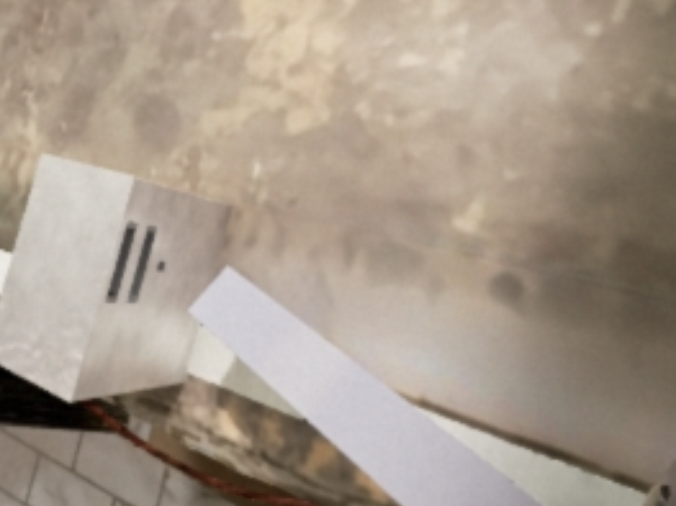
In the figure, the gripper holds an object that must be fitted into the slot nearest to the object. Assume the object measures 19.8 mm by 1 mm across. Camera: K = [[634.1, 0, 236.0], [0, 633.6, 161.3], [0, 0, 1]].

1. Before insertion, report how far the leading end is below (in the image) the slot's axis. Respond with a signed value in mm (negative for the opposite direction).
0
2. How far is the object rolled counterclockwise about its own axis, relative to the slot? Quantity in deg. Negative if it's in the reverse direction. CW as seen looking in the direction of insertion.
-25
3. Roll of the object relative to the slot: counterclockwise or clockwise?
Clockwise
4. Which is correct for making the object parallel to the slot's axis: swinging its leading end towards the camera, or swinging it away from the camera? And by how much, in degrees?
13 deg towards
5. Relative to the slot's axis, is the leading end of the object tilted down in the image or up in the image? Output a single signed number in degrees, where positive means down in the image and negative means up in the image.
-15
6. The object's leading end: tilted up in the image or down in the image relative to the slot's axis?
Up
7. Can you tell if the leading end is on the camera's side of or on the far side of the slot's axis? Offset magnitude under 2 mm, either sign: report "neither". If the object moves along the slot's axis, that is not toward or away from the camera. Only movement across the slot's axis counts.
neither
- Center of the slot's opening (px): (142, 264)
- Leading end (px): (208, 288)
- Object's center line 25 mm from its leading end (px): (256, 328)
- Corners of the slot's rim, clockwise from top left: (147, 231), (155, 232), (137, 297), (129, 297)
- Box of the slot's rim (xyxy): [129, 231, 155, 297]
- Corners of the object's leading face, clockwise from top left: (227, 265), (228, 267), (188, 311), (187, 310)
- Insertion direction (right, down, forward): [-0.84, -0.18, 0.52]
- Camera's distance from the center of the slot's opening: 23.0 cm
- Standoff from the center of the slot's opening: 29 mm
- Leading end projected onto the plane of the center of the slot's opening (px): (141, 265)
